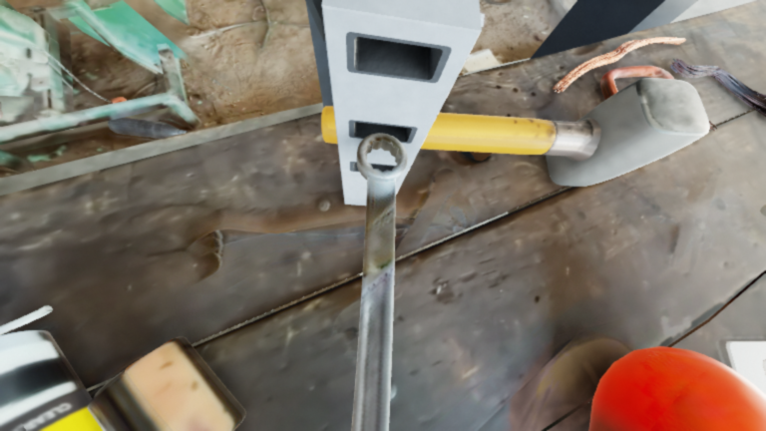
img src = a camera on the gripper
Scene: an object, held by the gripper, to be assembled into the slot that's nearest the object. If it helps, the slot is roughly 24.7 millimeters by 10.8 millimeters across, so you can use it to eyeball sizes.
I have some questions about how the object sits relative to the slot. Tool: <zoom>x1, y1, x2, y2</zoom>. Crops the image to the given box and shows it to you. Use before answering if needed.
<zoom>230, 90, 500, 360</zoom>
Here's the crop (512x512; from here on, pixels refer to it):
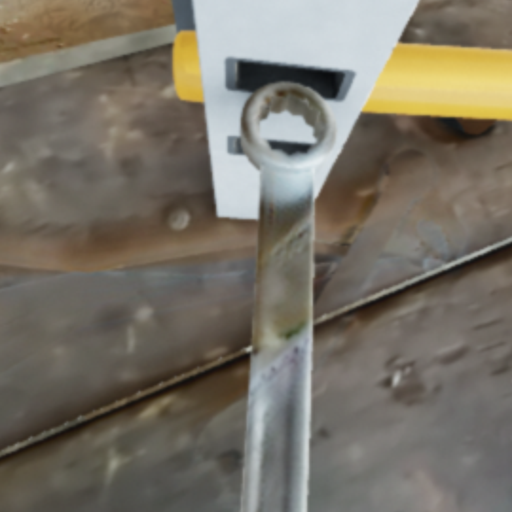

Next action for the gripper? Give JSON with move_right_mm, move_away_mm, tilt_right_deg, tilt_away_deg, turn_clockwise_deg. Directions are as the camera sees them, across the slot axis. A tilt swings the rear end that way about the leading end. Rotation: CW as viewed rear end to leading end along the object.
{"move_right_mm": -0.1, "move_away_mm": -3.5, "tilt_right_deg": 1, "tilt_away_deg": 1, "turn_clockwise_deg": -1}
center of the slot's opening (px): [288, 80]
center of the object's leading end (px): [288, 90]
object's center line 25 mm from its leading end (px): [282, 187]
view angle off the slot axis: 56°
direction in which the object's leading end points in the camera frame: [0.05, -0.96, 0.28]

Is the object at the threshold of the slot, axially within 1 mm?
yes
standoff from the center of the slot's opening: 0.3 mm
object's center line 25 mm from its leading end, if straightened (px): [284, 188]
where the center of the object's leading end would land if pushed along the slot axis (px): [288, 89]
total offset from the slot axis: 3.5 mm
